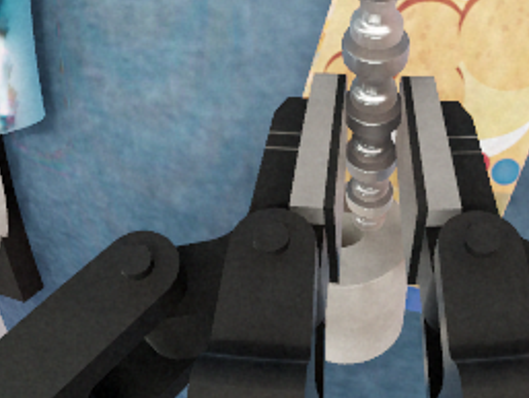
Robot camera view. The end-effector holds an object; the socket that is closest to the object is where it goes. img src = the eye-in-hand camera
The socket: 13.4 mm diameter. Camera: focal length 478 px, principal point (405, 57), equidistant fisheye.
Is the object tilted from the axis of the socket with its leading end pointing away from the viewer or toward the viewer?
Away
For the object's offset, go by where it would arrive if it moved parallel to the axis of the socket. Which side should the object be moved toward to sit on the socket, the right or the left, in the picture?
left
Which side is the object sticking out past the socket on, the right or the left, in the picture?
right
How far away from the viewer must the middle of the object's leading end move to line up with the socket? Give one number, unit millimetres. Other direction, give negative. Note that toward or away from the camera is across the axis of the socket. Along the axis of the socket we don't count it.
-0.2
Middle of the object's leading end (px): (368, 219)
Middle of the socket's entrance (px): (341, 229)
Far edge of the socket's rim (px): (341, 211)
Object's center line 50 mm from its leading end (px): (373, 97)
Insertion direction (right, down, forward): [-0.06, 0.88, 0.47]
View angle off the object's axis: 28.2°
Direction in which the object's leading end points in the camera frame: [-0.08, 0.74, 0.67]
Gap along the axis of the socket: 3.8 mm
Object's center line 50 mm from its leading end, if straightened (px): (372, 60)
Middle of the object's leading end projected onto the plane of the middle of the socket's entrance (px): (368, 228)
